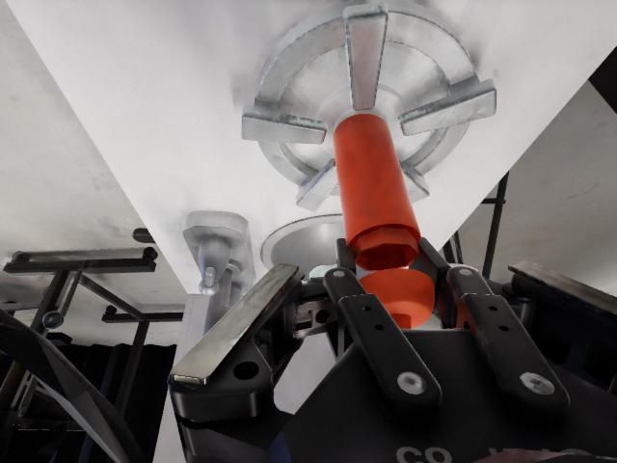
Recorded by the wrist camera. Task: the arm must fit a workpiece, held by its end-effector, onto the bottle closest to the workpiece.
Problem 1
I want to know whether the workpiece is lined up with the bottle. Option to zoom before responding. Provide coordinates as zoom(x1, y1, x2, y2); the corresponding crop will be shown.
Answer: zoom(300, 200, 450, 350)
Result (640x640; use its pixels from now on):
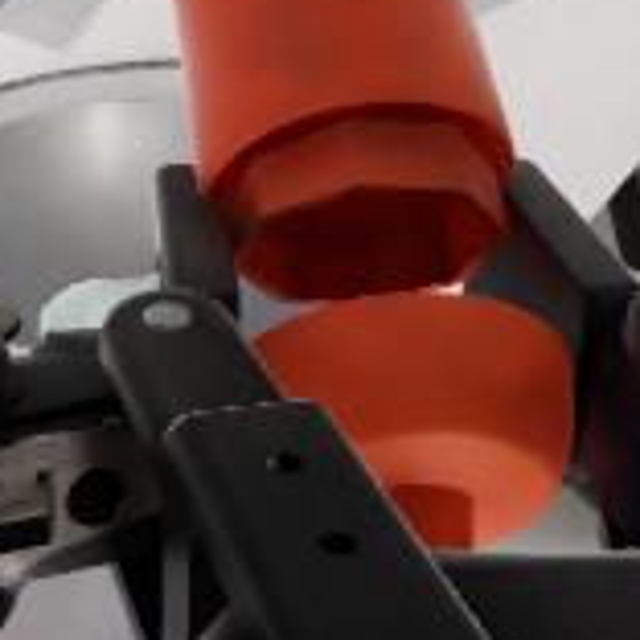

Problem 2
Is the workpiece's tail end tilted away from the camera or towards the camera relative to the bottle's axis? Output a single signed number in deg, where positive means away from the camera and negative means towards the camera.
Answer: -7.5

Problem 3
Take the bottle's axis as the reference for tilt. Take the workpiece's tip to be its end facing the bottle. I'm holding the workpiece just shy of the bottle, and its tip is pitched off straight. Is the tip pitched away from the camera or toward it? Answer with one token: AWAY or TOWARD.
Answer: AWAY

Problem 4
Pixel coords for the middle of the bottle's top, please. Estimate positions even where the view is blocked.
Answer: [367, 251]

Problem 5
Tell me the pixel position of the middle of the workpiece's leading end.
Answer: [387, 386]

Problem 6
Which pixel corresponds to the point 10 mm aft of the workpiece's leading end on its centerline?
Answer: [402, 477]

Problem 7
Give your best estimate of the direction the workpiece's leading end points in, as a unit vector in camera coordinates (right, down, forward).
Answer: [0.02, -0.77, 0.64]

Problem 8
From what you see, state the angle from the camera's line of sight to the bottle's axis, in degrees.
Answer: 63.2 degrees

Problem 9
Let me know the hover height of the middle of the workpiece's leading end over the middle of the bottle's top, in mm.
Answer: 15.6 mm

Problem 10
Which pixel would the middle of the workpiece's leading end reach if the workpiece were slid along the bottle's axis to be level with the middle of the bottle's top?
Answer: [367, 250]

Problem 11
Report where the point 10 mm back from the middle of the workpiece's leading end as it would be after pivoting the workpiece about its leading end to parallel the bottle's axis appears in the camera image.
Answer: [402, 482]
